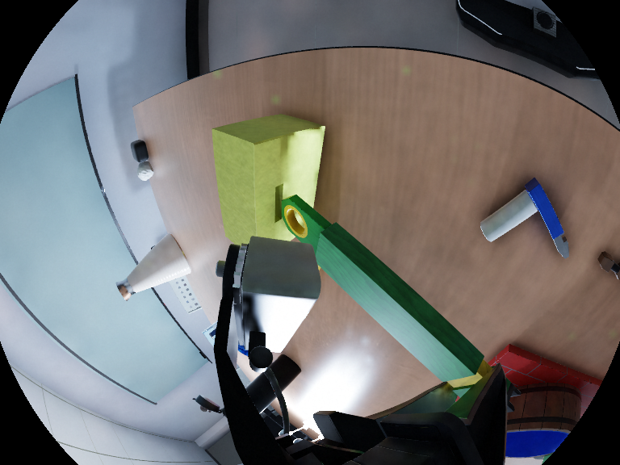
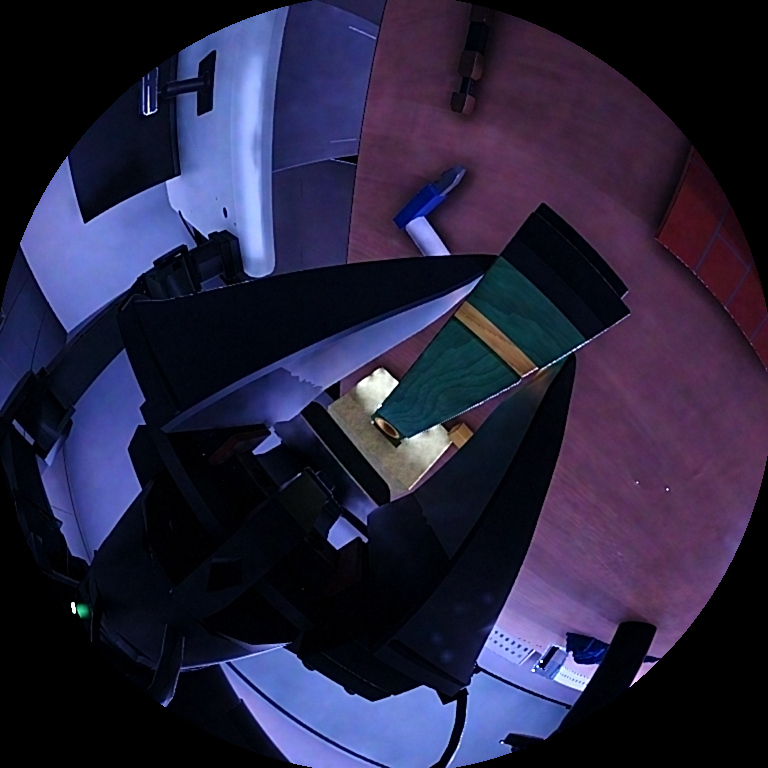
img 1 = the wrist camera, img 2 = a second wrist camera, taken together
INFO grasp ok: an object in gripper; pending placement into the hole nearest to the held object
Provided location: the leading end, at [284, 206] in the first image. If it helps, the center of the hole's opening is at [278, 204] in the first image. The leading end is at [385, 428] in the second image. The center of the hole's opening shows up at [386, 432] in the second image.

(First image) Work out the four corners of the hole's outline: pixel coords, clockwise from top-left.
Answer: [275, 187], [283, 183], [281, 218], [274, 223]
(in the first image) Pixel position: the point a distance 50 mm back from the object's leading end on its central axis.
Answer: [342, 258]
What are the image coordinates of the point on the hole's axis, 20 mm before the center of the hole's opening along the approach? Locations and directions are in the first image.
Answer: [301, 217]
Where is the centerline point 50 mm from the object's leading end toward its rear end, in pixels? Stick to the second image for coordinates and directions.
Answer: [404, 413]
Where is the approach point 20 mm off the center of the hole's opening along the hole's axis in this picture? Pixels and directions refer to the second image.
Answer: [393, 423]
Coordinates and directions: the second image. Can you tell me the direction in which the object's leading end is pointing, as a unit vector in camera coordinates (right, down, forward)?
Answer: [-0.23, 0.34, 0.91]
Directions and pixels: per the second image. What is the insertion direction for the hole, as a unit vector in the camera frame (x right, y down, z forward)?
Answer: [-0.25, 0.49, 0.84]
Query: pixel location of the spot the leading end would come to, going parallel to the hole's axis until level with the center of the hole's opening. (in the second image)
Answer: [382, 431]
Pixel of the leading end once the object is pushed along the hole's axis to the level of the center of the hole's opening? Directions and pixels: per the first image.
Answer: [277, 201]
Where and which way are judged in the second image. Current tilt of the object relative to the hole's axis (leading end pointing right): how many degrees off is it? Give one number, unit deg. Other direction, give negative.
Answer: 1
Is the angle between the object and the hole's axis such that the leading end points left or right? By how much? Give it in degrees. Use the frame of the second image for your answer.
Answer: right, 1°
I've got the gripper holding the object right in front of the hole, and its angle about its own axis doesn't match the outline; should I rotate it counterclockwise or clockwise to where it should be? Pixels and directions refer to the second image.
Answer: Rotate it 8° clockwise.
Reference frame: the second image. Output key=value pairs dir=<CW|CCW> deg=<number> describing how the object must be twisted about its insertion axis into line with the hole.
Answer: dir=CW deg=8
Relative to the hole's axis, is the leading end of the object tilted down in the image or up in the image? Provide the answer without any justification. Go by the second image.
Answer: up
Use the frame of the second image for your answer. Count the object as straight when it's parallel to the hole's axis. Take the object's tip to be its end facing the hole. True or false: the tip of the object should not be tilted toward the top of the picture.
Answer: True
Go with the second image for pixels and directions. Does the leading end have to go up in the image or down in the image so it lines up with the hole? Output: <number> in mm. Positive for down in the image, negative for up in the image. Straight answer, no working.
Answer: 0.5
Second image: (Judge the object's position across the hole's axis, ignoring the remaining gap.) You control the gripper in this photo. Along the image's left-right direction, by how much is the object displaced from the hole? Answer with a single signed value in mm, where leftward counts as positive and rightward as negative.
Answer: +3.1 mm
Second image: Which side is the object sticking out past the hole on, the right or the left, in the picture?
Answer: left
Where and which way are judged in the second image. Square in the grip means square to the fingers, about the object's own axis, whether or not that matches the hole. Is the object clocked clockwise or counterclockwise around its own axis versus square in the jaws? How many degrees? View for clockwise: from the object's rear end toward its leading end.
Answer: counterclockwise, 9°
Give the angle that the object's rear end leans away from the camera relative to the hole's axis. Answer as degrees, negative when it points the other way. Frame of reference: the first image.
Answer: -1
